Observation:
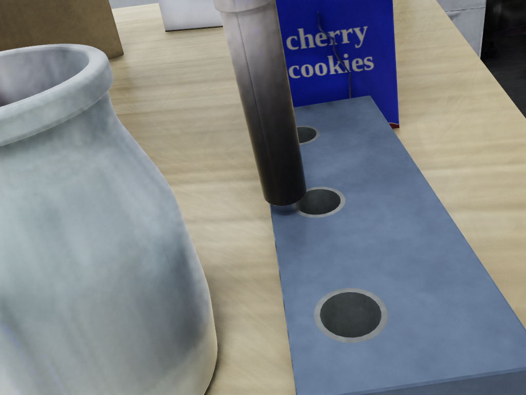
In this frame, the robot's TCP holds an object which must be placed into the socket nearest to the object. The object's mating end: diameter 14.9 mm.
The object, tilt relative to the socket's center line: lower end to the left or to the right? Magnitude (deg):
3 deg right
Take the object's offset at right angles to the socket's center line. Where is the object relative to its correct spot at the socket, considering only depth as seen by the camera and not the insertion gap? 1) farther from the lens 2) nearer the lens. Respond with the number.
2
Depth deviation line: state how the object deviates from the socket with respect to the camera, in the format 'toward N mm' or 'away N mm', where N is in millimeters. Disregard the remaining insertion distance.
toward 1.3 mm
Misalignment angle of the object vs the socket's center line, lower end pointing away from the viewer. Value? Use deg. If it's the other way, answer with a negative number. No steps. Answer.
5
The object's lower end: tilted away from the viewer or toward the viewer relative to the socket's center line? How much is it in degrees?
5 deg away
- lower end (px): (285, 192)
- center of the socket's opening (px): (317, 201)
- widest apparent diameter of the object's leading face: 44 px
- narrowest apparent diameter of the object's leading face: 27 px
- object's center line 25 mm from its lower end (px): (272, 129)
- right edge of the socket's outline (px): (340, 198)
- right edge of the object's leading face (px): (307, 189)
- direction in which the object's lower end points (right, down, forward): [0.18, 0.77, 0.60]
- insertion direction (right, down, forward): [0.14, 0.83, 0.54]
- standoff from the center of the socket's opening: 6.0 mm
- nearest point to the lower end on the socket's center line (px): (316, 186)
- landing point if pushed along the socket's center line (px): (287, 207)
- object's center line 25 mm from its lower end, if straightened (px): (275, 125)
